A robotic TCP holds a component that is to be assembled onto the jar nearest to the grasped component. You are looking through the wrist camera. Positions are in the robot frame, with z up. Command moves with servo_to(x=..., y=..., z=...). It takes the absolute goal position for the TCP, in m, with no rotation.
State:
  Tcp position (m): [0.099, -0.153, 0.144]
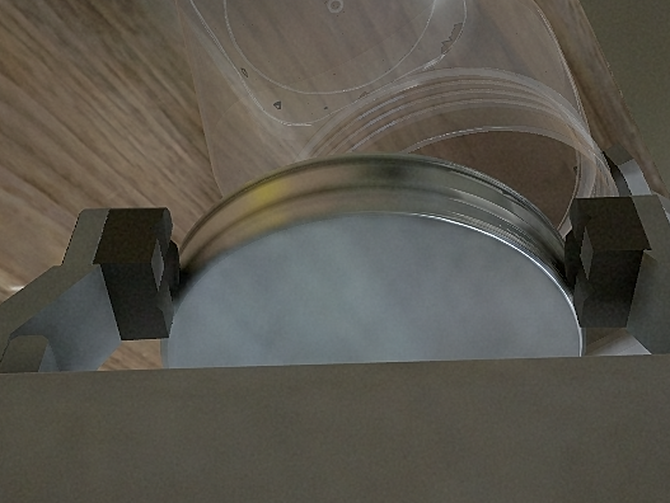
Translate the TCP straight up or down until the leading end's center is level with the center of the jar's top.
servo_to(x=0.099, y=-0.153, z=0.133)
